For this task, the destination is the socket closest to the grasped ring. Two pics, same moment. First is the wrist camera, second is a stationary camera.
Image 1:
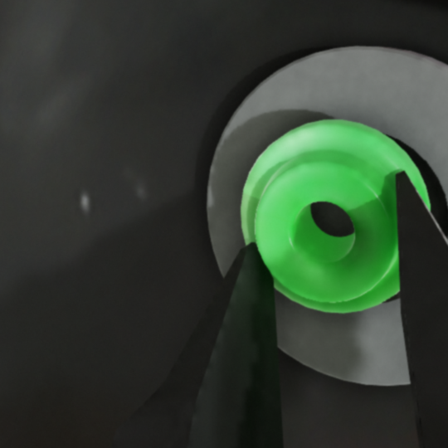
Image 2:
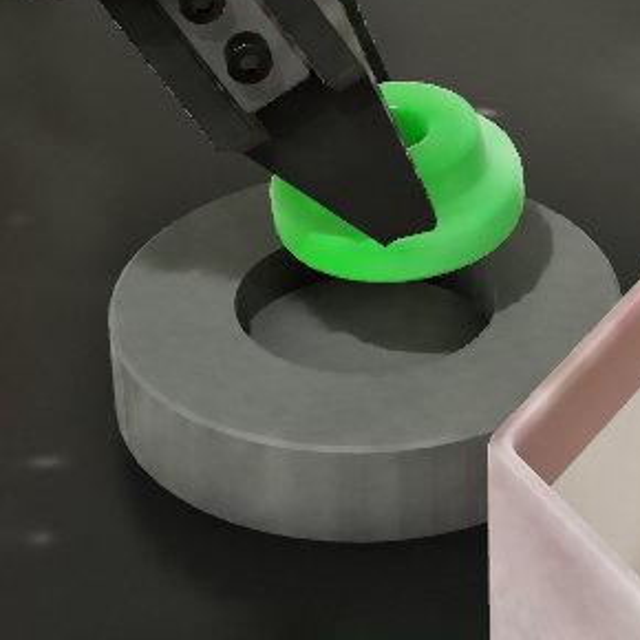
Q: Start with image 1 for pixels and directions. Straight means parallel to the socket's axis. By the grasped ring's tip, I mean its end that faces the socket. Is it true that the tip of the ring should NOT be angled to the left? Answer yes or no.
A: yes
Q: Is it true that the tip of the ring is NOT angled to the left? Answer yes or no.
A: no
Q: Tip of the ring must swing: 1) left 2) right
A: 2
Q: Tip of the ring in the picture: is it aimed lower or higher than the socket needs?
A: higher
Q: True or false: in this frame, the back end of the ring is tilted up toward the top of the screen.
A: False
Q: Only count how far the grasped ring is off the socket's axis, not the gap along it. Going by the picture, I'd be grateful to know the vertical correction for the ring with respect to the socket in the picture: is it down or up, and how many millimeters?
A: Down, 5 mm
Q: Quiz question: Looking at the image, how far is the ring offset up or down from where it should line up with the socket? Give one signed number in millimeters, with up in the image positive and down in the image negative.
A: +5 mm
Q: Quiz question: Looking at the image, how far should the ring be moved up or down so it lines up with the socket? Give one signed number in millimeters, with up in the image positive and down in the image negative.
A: -5 mm
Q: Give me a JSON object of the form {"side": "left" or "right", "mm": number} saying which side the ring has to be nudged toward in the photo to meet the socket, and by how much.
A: {"side": "right", "mm": 1}
